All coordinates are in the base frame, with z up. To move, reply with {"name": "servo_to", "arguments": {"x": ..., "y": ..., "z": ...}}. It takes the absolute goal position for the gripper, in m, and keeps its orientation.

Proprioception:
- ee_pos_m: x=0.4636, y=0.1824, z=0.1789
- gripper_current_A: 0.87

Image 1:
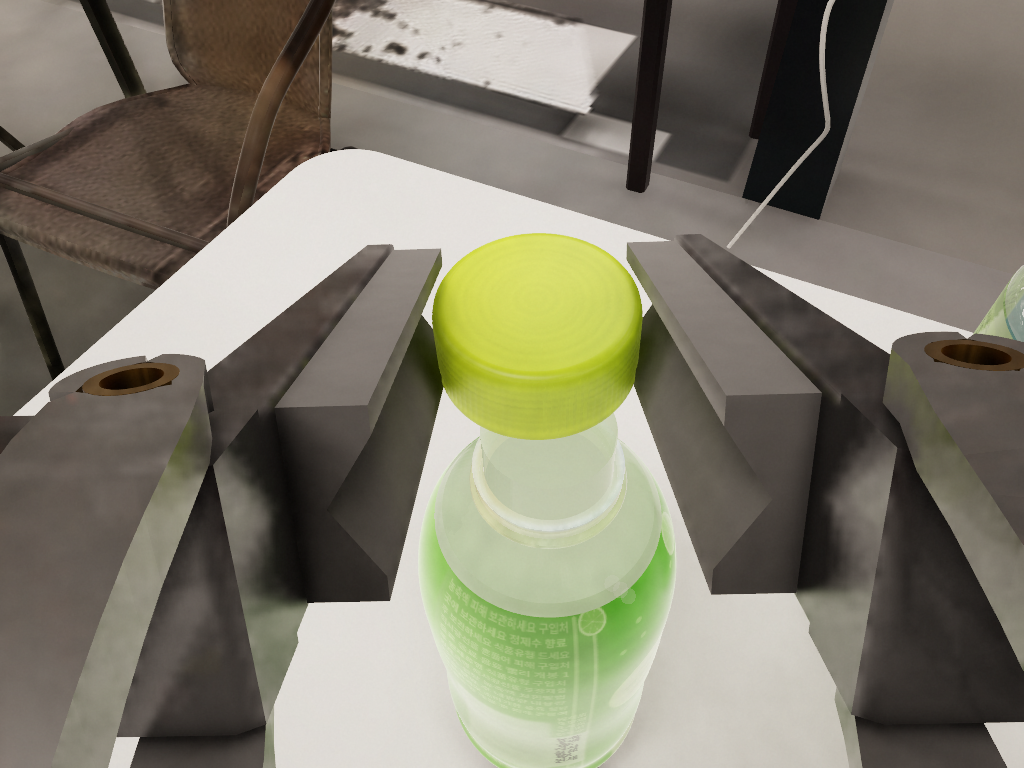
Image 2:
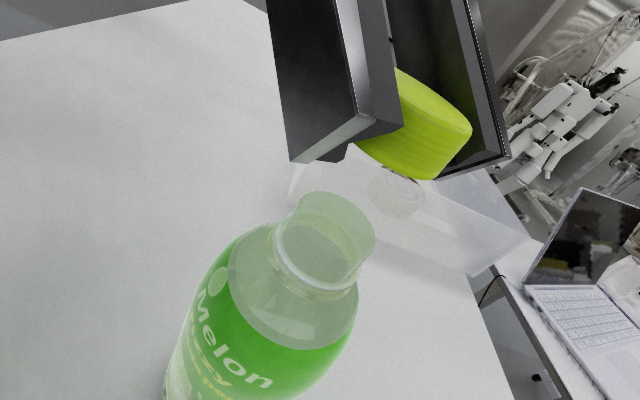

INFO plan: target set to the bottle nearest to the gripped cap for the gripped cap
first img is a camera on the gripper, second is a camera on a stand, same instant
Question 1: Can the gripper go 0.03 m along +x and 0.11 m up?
{"name": "servo_to", "arguments": {"x": 0.4936, "y": 0.1824, "z": 0.2889}}
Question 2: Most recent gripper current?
0.87 A
